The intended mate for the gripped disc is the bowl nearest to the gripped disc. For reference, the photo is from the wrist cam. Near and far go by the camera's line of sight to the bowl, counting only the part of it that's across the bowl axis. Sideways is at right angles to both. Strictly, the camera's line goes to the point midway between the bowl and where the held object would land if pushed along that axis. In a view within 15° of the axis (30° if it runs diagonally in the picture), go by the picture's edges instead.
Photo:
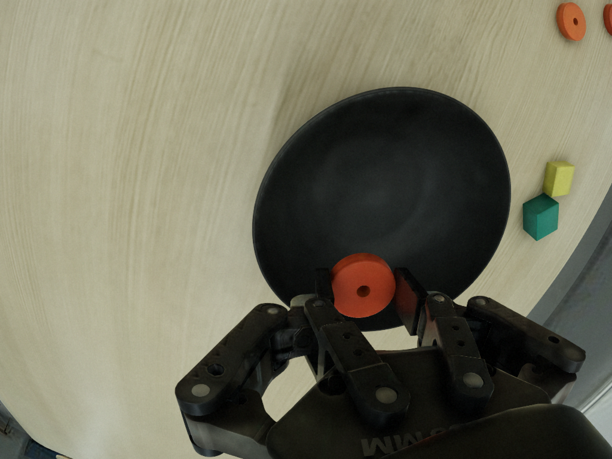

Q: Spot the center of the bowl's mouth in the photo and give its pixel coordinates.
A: (397, 234)
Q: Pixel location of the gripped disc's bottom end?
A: (359, 281)
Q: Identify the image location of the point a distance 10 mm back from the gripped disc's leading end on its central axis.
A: (362, 291)
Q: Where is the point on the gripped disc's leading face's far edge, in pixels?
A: (372, 304)
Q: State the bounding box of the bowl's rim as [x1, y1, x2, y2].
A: [255, 91, 508, 330]
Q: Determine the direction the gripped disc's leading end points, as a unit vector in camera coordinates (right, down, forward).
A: [-0.02, -0.38, 0.93]
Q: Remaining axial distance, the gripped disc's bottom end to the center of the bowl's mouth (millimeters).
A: 20 mm
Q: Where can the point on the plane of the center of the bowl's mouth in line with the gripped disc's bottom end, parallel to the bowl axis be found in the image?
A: (352, 260)
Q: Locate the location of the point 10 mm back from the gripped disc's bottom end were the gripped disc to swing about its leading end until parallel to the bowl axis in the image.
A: (363, 293)
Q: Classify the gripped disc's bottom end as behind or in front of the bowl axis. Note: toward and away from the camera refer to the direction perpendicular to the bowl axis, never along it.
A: Behind
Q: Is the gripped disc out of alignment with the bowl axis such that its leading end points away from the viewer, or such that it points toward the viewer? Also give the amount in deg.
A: 8° away
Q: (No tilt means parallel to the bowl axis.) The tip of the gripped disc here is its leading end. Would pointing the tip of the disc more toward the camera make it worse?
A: No
